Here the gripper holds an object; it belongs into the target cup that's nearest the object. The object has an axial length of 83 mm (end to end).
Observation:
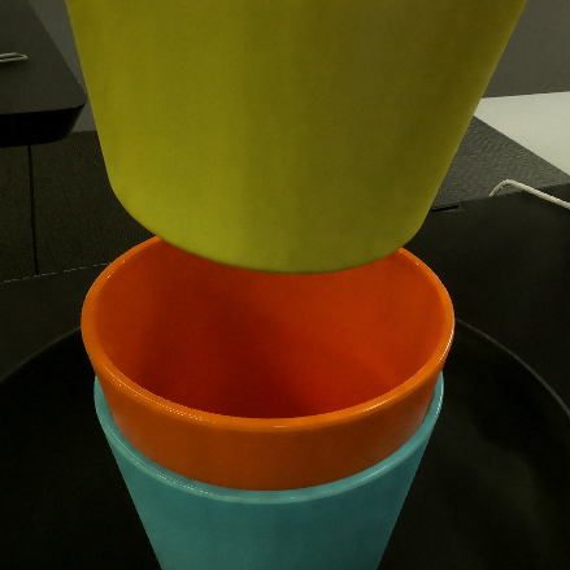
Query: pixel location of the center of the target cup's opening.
(277, 299)
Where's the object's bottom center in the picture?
(275, 182)
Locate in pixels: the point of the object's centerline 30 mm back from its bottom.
(294, 13)
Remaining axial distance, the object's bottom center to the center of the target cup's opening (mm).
32.4 mm
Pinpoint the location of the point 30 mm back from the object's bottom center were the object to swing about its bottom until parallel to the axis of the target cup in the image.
(276, 4)
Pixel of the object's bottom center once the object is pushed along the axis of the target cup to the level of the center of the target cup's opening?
(274, 327)
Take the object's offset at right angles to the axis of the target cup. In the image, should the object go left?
No
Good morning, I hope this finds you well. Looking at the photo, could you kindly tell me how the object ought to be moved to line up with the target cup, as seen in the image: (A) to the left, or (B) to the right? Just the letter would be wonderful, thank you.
B
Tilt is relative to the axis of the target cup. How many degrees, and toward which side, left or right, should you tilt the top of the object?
5 degrees, left
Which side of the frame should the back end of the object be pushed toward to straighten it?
Left
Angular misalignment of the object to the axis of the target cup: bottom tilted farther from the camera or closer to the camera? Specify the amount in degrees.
Farther, 6°
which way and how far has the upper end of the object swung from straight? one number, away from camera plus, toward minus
-6°
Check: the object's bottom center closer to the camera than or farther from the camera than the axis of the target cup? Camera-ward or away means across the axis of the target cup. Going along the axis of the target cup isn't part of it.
Closer
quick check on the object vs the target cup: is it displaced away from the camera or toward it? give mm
toward the camera, 10.0 mm
